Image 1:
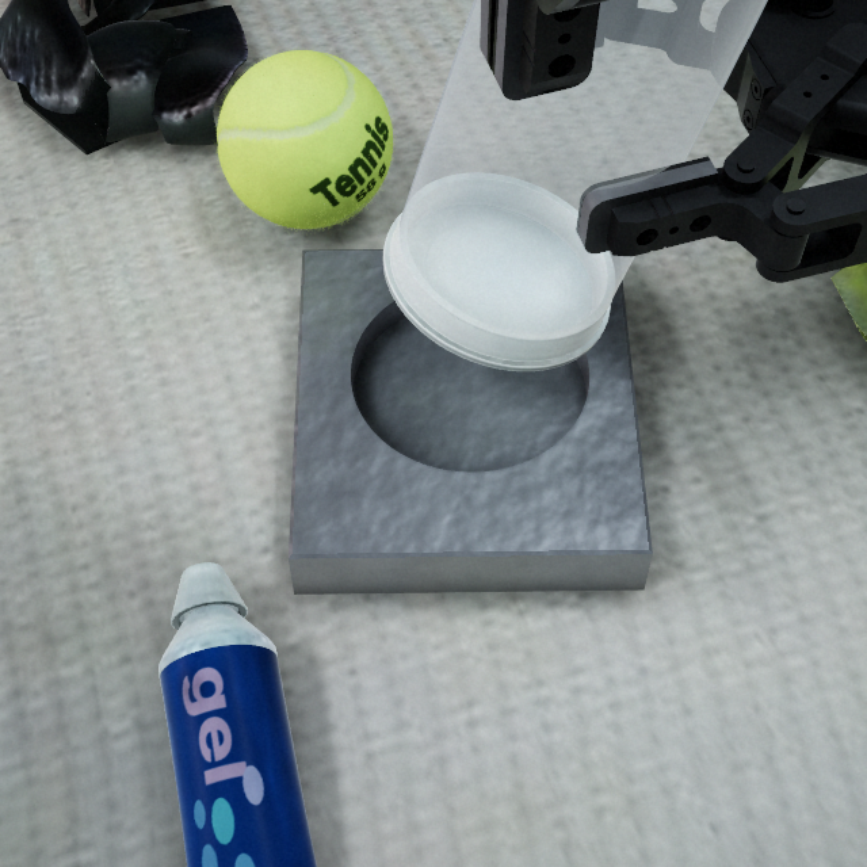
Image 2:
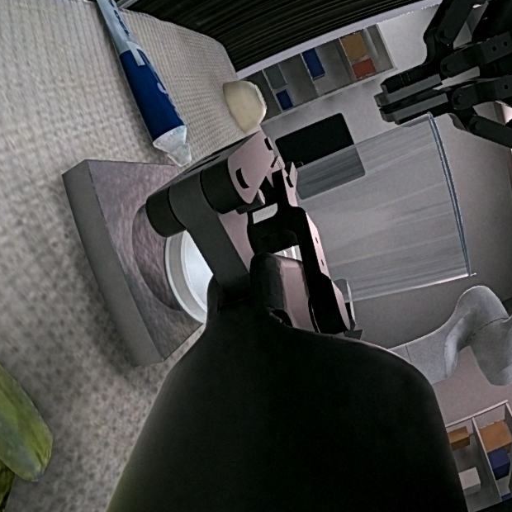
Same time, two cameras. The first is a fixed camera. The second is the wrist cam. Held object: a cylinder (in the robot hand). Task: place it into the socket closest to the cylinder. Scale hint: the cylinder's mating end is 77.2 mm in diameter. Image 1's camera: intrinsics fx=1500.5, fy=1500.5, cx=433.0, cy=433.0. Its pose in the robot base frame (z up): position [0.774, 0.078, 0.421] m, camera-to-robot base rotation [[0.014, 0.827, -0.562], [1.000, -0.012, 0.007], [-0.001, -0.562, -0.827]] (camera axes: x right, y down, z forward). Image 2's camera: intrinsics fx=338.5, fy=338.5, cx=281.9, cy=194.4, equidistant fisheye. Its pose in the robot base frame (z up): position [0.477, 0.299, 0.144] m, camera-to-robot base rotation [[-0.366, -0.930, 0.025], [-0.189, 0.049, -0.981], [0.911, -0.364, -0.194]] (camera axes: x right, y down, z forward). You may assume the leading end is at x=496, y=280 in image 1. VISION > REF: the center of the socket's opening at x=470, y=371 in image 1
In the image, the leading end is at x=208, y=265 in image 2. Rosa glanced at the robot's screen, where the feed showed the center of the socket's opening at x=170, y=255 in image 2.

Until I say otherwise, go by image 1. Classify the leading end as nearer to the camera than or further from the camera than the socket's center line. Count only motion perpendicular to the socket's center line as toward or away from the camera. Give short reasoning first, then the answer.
Image 1: leading end at x=496, y=280, socket at x=470, y=371
Image 2: leading end at x=208, y=265, socket at x=170, y=255
Let g be the gap along the axis, d the offset away from image 1's camera, and s the offset to the right in image 1
s ≈ 7.5 mm
In image 1 it looks 30.1 mm out along the axis: 0.6 g + 0.8 d - 0.01 s = 30.1
In image 2 it looks 20.7 mm out along the axis: 0.84 g - 0.02 d - 0.54 s = 20.7
Solving: g = 29.8 mm, d = 15.3 mm
So: further
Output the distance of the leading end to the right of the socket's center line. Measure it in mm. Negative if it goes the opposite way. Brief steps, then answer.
Leading end at x=496, y=280, socket at x=470, y=371
Gap along the axis ≈ 29.8 mm
Pushed straight in, it lands at x=493, y=336
Its miss has a component of 22.1 px to the right
Scale that way ≈ 2.93 px/mm
Offset = 22.1 / 2.93 = 7.5 mm
So: 7.5
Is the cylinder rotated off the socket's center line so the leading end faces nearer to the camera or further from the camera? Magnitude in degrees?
5° nearer
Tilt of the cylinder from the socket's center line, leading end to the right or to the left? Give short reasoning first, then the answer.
Leading end at x=496, y=280
50 mm back along its center line: x=545, y=169
If it were straight, that would be at x=502, y=172
The difference has a component of 43.6 px to the right
At about 3.33 px/mm, that's 43.6 / 3.33 = 13.1 mm
Its tail end leans asin(13.1 / 50) = 15° that way, so its leading end points to the left
So: left
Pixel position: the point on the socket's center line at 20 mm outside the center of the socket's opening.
x=471, y=335
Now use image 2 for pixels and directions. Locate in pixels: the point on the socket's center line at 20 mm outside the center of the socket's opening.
x=193, y=246
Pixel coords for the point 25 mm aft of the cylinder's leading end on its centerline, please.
x=238, y=259
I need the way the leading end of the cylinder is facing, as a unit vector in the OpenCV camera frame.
[-0.85, 0.28, 0.45]
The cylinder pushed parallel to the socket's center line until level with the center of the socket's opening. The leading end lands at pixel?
x=172, y=278
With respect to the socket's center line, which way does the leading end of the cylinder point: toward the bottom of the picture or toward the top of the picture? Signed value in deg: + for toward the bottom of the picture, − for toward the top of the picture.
-4
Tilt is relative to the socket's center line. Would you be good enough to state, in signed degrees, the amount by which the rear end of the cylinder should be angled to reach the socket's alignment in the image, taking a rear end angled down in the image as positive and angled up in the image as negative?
-4°
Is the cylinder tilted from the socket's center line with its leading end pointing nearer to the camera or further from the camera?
further
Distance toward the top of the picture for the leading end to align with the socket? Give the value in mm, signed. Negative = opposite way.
15.5
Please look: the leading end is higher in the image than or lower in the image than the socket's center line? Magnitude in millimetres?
15.5 mm lower
